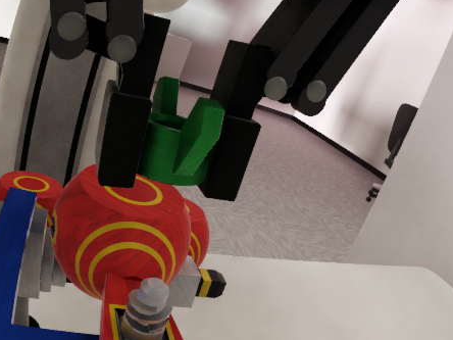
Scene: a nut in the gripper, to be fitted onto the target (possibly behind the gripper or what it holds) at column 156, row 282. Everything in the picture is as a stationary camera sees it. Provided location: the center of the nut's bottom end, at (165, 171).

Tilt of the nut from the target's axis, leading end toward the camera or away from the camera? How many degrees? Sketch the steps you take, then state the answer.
Leading end at (165, 171)
10 mm back along its center line: (176, 127)
If it were straight, that would be at (179, 128)
The difference has a component of 0.4 px away from the camera
At about 1.12 px/mm, that's 0.4 / 1.12 = 0.4 mm
Its top leans asin(0.4 / 10) = 2° that way, so its leading end points toward the camera
So: toward, 2°
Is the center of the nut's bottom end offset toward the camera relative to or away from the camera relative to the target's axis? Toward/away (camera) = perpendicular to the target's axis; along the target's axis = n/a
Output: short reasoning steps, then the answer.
Leading end at (165, 171), target at (156, 282)
Gap along the axis ≈ 24.5 mm
Pushed straight on, it lands at (140, 262)
Its miss has a component of 15.0 px away from the camera
Scale that way ≈ 2.36 px/mm
Offset = 15.0 / 2.36 = 6.4 mm
So: away
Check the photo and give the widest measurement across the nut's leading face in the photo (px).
81 px
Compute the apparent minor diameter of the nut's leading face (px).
25 px
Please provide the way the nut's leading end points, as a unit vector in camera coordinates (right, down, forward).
[-0.32, 0.90, 0.30]
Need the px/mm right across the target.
4.3
